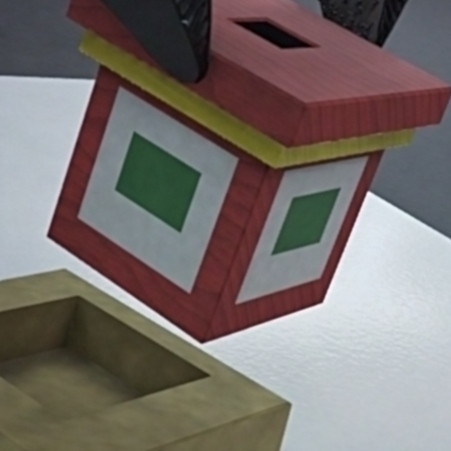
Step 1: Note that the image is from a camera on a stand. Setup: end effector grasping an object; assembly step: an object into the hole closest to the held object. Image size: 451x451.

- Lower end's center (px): (188, 271)
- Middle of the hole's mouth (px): (72, 351)
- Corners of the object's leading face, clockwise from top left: (44, 236), (177, 210), (323, 304), (201, 346)
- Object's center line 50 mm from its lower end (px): (250, 99)
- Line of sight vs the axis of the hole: 64 degrees
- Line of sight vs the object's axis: 65 degrees
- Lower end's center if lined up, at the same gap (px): (97, 231)
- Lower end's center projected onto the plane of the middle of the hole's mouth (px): (159, 394)
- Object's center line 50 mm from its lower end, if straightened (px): (231, 90)
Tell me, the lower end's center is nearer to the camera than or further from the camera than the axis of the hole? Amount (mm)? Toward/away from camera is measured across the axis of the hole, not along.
Nearer, 15 mm
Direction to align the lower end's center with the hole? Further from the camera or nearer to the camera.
Further
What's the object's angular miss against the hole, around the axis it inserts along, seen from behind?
4 degrees counterclockwise
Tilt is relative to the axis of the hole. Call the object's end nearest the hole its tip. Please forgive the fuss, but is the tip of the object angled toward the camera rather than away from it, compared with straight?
No
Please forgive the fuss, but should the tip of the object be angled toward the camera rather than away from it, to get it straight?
Yes
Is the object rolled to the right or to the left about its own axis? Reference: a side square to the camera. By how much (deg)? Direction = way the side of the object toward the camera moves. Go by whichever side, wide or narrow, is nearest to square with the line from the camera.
Left, 32 degrees
